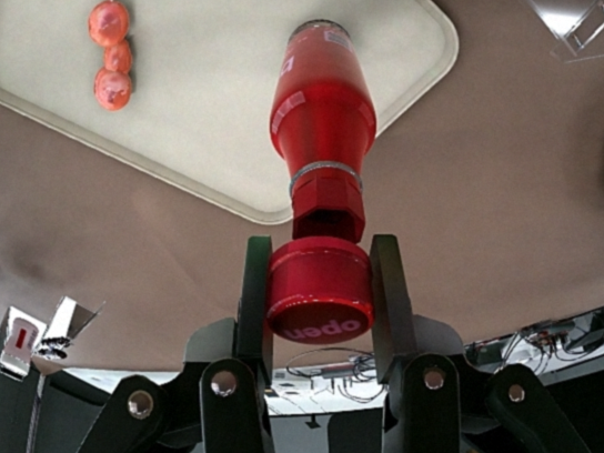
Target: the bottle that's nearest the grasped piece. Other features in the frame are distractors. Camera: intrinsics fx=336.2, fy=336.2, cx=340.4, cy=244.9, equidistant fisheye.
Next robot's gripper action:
Shift the grasped piece 3.1 mm right and 2.2 mm away from the camera. Then slide it straight on.
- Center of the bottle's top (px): [328, 231]
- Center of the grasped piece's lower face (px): [319, 270]
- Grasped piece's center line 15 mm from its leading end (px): [320, 318]
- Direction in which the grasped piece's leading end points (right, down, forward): [-0.05, -0.77, 0.64]
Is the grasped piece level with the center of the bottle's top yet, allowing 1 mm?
No
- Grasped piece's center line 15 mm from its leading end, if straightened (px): [321, 318]
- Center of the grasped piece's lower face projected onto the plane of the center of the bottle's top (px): [318, 227]
